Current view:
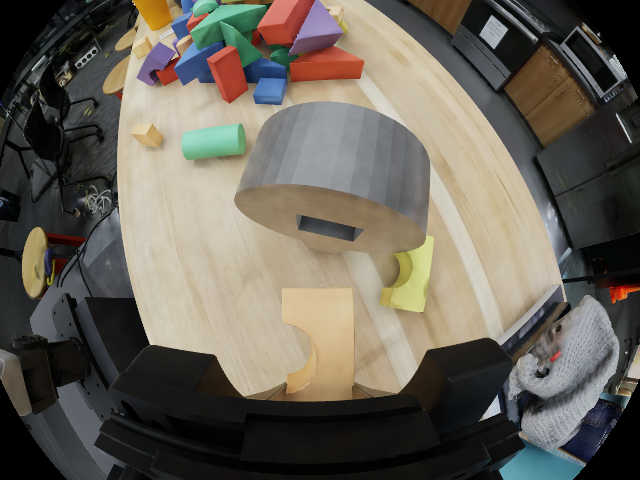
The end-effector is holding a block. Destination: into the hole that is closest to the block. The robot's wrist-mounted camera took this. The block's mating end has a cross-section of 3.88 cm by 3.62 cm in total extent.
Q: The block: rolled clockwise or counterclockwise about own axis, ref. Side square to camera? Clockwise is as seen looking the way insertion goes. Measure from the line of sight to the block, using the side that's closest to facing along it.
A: Clockwise

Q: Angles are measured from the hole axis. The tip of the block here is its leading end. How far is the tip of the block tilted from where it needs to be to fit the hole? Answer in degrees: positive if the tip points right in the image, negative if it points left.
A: -13°

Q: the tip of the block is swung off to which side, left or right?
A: left

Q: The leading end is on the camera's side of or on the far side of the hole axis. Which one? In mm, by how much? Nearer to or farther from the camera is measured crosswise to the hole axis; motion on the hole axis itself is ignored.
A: Unclear from this view: somewhere between 2.0 mm to the camera's side and 9.0 mm to the far side. I'd look again from closer, or from another side.

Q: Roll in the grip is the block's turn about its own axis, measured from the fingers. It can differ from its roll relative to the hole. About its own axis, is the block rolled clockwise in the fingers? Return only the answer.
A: Yes

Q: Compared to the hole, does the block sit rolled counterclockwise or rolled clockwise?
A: Clockwise
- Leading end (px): [315, 288]
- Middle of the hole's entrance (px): [327, 229]
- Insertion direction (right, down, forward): [0.22, -0.96, 0.20]
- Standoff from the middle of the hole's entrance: 37.0 mm
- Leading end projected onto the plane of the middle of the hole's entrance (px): [328, 229]
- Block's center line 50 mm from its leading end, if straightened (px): [297, 366]
